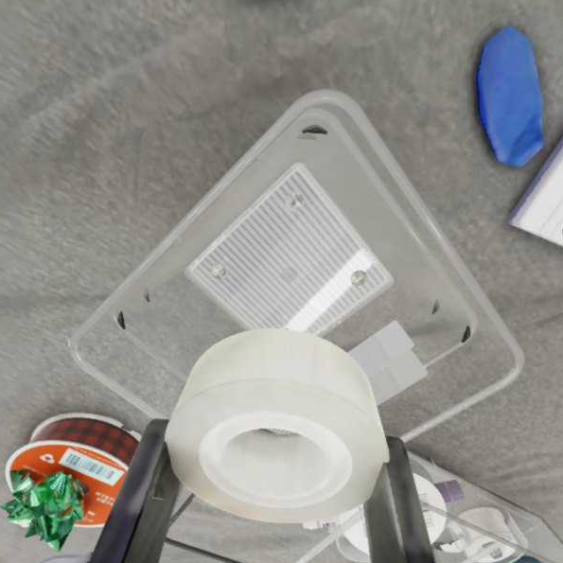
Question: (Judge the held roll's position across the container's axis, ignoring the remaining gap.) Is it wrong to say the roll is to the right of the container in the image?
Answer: Yes

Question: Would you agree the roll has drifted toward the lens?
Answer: No

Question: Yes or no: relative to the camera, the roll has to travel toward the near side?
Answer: Yes

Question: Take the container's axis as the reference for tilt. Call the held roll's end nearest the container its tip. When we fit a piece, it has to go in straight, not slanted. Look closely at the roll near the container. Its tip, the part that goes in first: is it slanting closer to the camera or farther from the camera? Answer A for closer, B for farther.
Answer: A

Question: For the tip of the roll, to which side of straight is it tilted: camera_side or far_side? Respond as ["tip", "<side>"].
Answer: ["tip", "camera_side"]

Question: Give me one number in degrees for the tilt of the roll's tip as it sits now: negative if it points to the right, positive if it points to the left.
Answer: -5°
